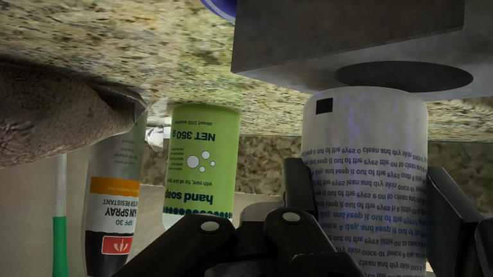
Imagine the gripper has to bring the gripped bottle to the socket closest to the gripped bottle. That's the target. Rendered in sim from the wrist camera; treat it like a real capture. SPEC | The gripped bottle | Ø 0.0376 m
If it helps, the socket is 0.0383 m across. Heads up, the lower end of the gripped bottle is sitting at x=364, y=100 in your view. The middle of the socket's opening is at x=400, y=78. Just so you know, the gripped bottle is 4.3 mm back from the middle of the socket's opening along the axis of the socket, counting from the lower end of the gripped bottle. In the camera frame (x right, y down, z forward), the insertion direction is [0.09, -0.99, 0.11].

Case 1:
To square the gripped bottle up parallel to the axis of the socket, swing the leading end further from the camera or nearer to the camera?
nearer
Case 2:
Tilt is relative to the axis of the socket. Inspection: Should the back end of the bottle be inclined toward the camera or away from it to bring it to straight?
The back end should be inclined 4° away from the camera.
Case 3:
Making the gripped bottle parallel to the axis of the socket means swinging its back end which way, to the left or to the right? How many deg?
left, 2°
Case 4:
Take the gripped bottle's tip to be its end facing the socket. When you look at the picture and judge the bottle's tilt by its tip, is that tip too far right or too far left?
The tip is too far left.
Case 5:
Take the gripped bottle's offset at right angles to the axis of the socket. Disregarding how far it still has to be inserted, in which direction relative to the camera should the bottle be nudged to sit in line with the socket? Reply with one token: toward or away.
toward
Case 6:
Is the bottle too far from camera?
Yes
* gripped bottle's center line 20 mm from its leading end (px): x=362, y=163
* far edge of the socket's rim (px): x=398, y=92
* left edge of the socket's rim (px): x=333, y=76
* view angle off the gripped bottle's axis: 75°
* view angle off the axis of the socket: 77°
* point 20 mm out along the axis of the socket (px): x=396, y=148
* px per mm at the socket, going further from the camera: 0.8
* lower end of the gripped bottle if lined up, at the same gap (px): x=400, y=93
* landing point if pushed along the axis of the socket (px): x=365, y=86
